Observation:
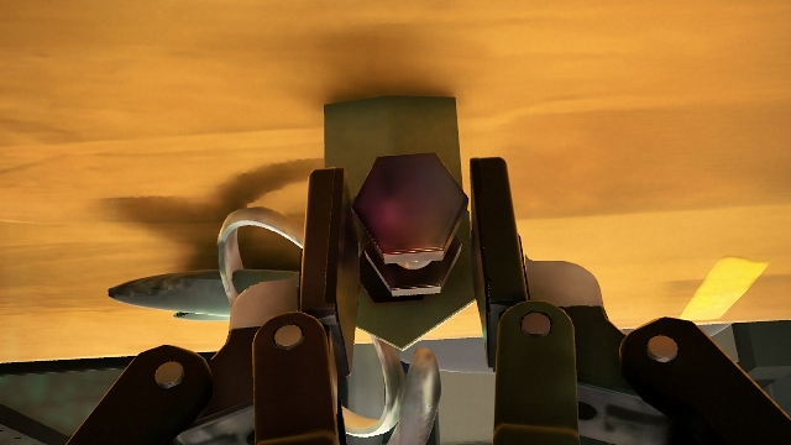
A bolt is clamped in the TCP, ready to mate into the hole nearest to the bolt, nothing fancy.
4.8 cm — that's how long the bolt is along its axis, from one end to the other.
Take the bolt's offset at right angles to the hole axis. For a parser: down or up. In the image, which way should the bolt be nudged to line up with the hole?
down
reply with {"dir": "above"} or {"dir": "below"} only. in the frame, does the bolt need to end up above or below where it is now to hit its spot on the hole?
{"dir": "below"}
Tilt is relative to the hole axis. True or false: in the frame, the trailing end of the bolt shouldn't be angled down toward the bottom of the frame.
False
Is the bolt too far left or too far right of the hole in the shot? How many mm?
Right, 4.4 mm
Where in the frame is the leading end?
[413, 255]
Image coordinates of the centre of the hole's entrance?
[395, 260]
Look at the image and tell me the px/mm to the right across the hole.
4.0
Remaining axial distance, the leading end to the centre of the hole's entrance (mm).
Unclear when looking along the axis: roughly 0 to 11 mm. A side view would settle it.
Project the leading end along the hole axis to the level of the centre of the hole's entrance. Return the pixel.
[413, 256]
